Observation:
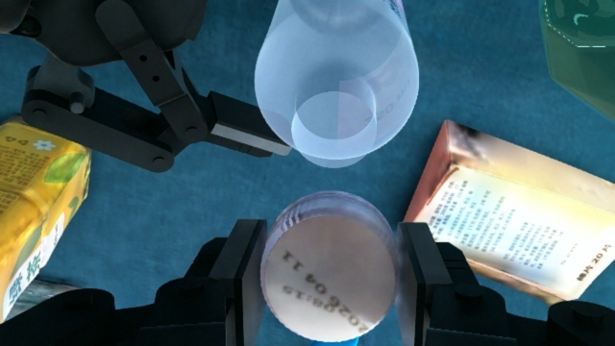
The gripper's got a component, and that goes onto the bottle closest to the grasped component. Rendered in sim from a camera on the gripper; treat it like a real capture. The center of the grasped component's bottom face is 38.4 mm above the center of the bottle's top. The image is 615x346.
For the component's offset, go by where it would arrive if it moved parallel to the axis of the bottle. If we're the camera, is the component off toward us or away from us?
away from us
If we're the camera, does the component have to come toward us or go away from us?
toward us
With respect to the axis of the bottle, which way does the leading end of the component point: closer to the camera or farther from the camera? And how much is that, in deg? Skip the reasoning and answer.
farther, 20°
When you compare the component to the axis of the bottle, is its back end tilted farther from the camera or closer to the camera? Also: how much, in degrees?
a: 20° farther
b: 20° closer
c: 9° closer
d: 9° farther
b
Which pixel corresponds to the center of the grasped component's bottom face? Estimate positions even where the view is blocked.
(331, 254)
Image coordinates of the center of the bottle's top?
(333, 131)
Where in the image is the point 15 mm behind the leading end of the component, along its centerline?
(330, 273)
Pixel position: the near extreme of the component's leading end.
(332, 190)
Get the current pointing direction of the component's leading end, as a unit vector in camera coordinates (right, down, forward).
[0.05, -0.16, 0.99]
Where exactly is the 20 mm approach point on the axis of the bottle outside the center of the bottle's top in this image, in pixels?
(333, 164)
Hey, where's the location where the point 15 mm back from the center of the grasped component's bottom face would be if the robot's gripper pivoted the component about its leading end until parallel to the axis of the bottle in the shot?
(330, 293)
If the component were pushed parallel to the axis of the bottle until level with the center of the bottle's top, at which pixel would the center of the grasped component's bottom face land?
(332, 177)
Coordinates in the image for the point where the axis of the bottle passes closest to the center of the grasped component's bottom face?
(332, 201)
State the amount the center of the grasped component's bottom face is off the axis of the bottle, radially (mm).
16 mm
